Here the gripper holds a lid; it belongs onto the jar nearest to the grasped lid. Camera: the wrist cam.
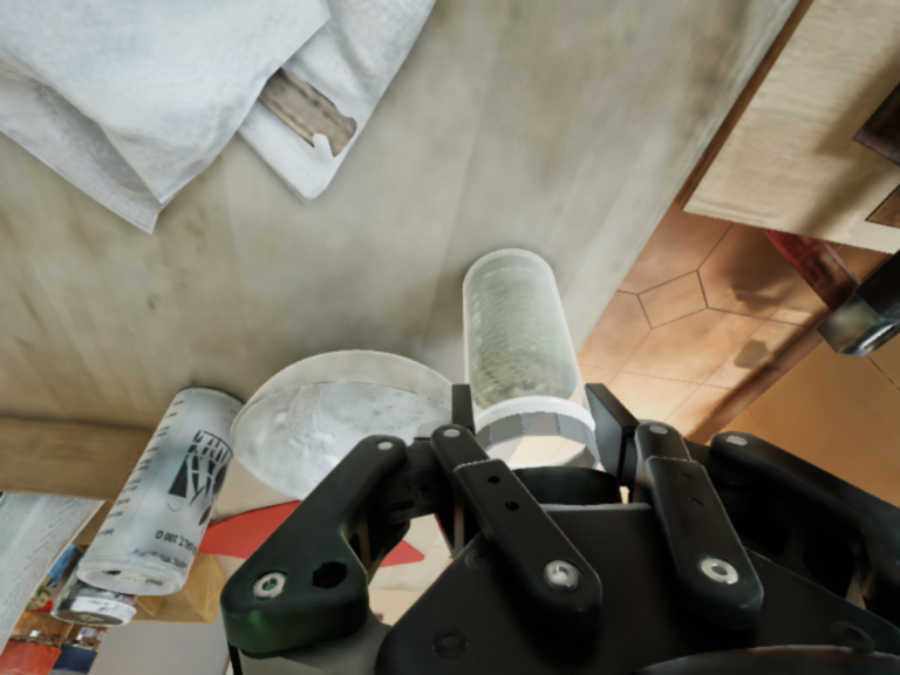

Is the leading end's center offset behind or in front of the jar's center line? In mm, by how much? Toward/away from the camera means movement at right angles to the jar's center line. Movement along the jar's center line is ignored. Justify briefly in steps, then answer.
Leading end at x=539, y=488, jar at x=534, y=467
Gap along the axis ≈ 7.8 mm
Pushed straight on, it lands at x=536, y=466
Its miss has a component of 0.8 px toward the viewer
Scale that way ≈ 1.41 px/mm
Offset = 0.8 / 1.41 = 0.6 mm
So: In front, 0.6 mm
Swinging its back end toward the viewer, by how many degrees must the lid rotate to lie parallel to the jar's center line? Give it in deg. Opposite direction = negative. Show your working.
If it were straight, the lid would be seen about 65° from end-on
It's seen about 77° from end-on
Its back end leans 77 - 65 = 12° away from the viewer, so its leading end points toward the viewer
So: 12
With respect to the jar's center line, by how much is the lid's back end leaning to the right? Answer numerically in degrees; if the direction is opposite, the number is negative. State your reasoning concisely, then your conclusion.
Leading end at x=539, y=488
10 mm back along its center line: x=543, y=520
If it were straight, that would be at x=544, y=518
The difference has a component of 1.0 px to the left
At about 3.17 px/mm, that's 1.0 / 3.17 = 0.3 mm
Its back end leans asin(0.3 / 10) = 2° that way, so its leading end points to the right
So: -2
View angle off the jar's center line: 62°
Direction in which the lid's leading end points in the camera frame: [-0.01, -0.84, 0.55]
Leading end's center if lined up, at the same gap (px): x=537, y=489
